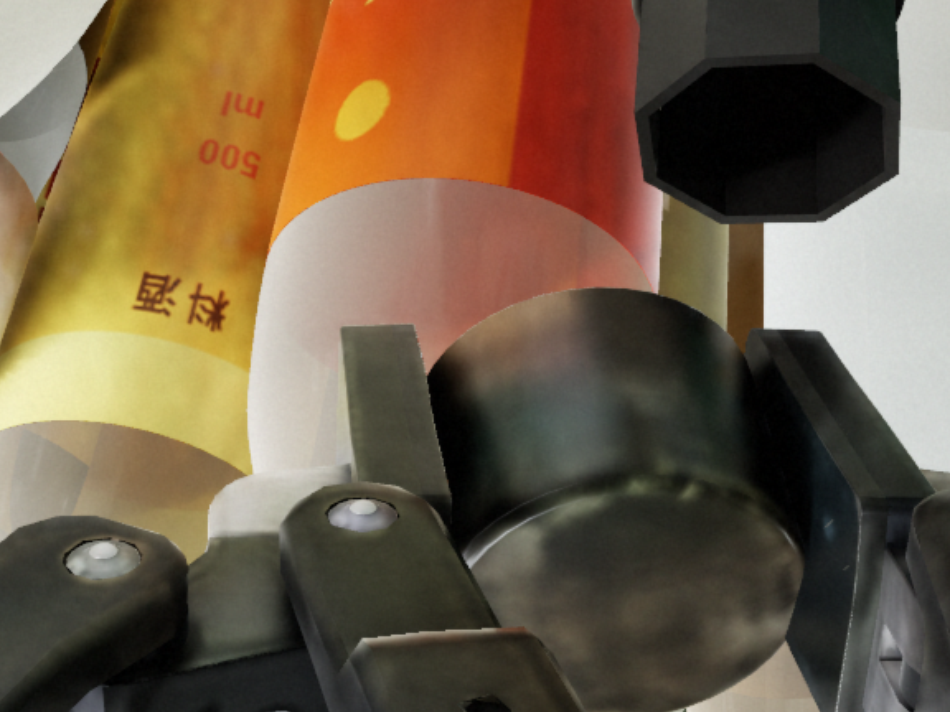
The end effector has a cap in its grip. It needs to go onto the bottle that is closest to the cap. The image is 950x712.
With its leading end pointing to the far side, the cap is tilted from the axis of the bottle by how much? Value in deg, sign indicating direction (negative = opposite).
13
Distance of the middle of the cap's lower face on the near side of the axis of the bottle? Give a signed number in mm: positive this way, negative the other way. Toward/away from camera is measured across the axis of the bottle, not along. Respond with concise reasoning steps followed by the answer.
Leading end at (582, 414), bottle at (767, 142)
Gap along the axis ≈ 29.5 mm
Pushed straight on, it lands at (601, 185)
Its miss has a component of 49.3 px to the far side
Scale that way ≈ 6.1 px/mm
Offset = 49.3 / 6.1 = 8.1 mm
Answer: -8.1
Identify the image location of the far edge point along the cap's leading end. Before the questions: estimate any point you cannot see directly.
(589, 528)
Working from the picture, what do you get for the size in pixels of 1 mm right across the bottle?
9.9
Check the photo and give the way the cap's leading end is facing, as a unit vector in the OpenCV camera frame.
[-0.03, -0.62, 0.78]
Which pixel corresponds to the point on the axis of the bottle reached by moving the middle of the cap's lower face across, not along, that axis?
(765, 379)
